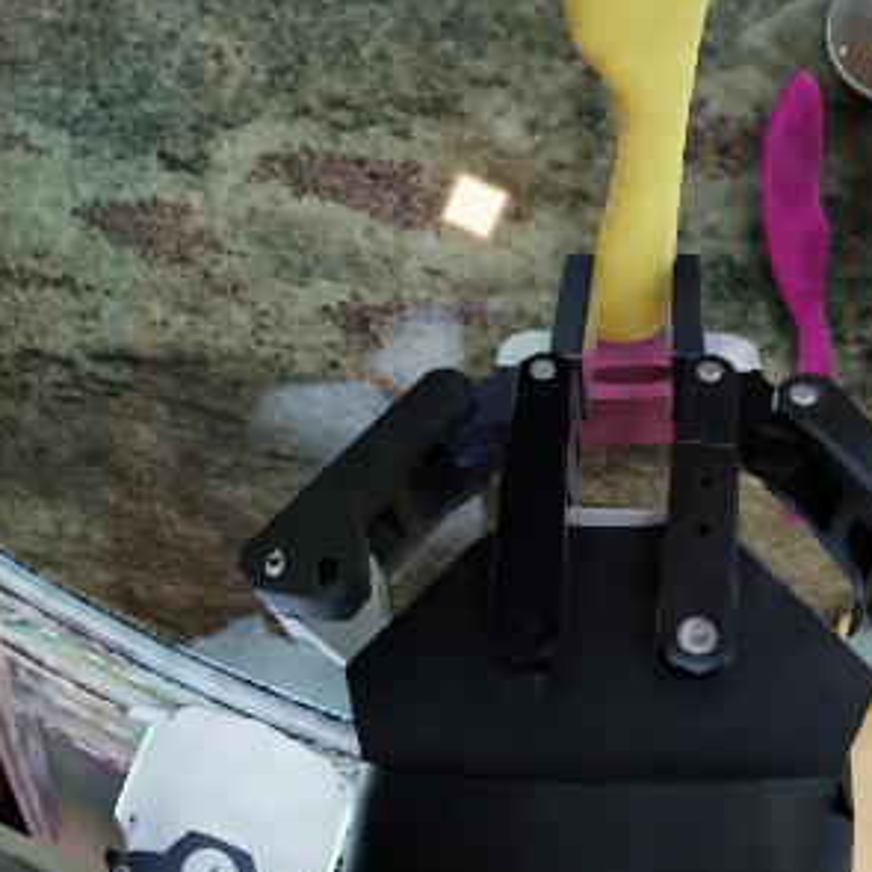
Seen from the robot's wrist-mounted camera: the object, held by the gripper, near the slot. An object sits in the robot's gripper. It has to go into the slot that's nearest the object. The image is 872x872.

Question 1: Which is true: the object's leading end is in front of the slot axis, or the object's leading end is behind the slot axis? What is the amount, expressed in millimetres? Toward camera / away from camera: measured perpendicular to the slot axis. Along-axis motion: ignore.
Behind, 10.4 mm
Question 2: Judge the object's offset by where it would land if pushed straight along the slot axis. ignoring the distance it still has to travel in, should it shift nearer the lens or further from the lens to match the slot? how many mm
nearer the lens, 10.4 mm
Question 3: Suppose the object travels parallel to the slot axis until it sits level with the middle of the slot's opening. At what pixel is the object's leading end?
(623,341)
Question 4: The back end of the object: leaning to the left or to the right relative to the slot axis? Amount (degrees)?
Left, 1 deg
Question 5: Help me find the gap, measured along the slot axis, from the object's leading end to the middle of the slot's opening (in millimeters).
0.9 mm
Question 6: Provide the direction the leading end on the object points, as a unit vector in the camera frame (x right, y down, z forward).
[0.01, 0.42, 0.91]
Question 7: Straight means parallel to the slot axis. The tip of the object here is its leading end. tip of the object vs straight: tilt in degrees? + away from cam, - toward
+2°
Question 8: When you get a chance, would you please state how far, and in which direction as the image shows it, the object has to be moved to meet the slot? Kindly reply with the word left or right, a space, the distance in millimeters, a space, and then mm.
right 3.9 mm
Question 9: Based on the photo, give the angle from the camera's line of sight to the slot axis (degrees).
27 deg
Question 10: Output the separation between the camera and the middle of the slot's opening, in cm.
20.9 cm
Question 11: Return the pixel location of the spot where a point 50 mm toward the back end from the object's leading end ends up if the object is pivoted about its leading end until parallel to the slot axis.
(634,233)
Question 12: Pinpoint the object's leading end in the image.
(623,339)
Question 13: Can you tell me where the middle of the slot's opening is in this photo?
(632,374)
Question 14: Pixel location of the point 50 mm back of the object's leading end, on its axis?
(631,238)
